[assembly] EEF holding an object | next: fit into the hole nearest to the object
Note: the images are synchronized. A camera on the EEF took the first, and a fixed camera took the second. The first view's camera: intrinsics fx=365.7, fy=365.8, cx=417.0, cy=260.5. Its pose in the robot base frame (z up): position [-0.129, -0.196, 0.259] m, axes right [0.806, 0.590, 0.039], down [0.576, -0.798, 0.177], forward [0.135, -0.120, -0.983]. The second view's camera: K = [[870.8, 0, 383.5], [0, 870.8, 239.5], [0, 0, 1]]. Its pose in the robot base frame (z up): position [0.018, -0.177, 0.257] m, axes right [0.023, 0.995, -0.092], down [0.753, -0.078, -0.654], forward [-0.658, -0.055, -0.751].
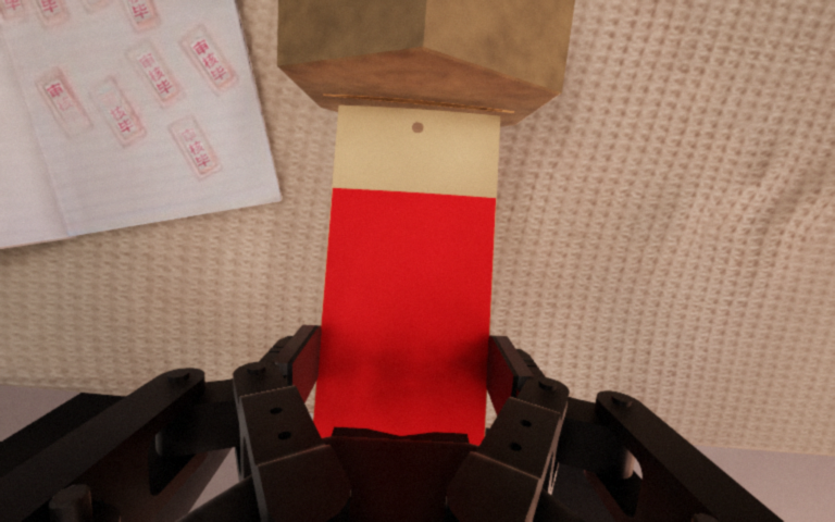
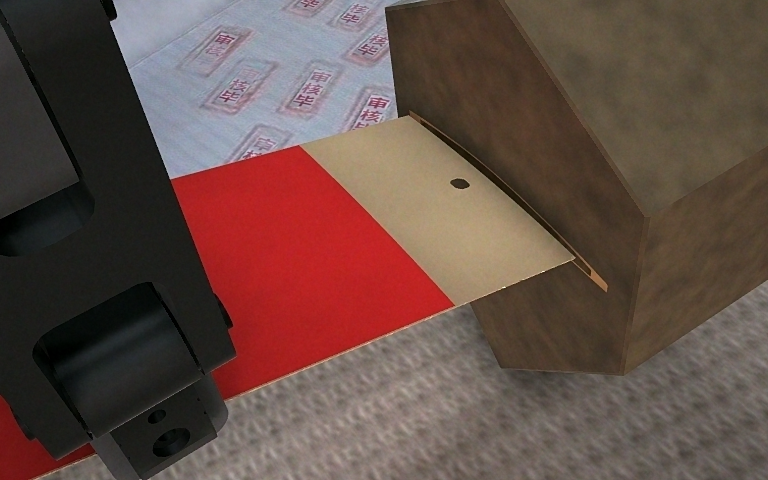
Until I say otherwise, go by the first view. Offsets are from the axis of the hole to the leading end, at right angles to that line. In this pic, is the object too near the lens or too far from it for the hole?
Too near
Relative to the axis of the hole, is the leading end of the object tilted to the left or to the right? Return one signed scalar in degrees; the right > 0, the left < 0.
-1
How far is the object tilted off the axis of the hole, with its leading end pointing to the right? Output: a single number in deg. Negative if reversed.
-1
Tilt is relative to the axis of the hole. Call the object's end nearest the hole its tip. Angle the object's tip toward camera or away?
toward
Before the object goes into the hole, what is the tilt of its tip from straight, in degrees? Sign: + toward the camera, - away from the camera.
-14°
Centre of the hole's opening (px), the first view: x=419, y=102
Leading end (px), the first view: x=420, y=109
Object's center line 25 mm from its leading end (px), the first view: x=416, y=166
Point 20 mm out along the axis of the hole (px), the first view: x=415, y=149
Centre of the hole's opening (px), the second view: x=497, y=185
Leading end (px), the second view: x=485, y=178
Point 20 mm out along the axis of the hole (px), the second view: x=436, y=218
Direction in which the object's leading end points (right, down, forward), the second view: [0.83, -0.29, 0.47]
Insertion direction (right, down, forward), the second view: [0.84, -0.46, 0.30]
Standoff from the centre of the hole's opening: 4 mm
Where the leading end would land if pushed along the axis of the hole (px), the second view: x=498, y=171
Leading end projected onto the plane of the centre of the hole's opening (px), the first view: x=420, y=99
